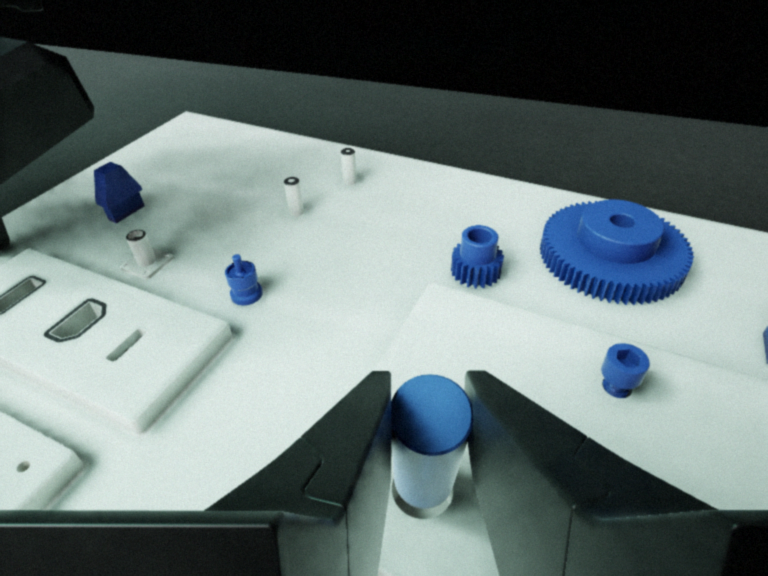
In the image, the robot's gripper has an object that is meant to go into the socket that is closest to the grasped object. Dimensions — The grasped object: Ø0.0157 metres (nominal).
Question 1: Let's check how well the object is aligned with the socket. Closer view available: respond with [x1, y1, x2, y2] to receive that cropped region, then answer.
[230, 250, 550, 570]
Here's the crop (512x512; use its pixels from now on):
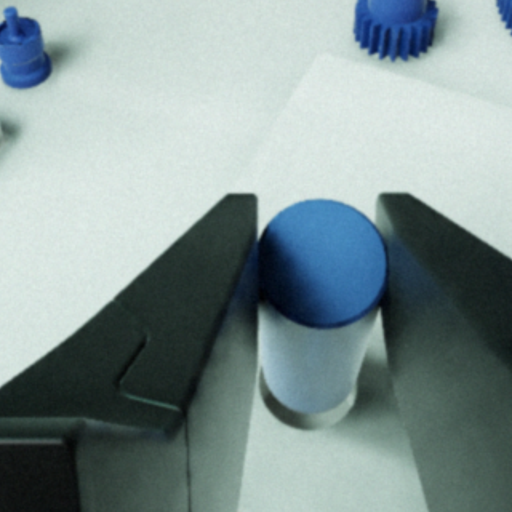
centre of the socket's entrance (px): (307, 381)
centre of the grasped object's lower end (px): (310, 363)
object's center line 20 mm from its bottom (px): (314, 329)
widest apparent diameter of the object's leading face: 99 px
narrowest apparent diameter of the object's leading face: 94 px
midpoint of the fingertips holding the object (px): (306, 231)
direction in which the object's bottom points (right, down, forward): [0.03, 0.55, 0.83]
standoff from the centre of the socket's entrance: 0.0092 m
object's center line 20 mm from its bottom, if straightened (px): (313, 297)
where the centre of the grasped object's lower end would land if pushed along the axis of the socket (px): (308, 390)
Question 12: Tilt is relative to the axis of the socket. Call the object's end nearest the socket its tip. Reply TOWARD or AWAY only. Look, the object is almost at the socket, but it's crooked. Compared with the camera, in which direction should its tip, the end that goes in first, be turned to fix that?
TOWARD
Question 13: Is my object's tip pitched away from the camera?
Yes.
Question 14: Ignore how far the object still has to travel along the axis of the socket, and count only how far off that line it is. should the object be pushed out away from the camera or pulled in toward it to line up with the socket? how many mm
pushed out away from the camera, 1.6 mm
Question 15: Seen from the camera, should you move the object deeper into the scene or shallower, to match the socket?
Deeper
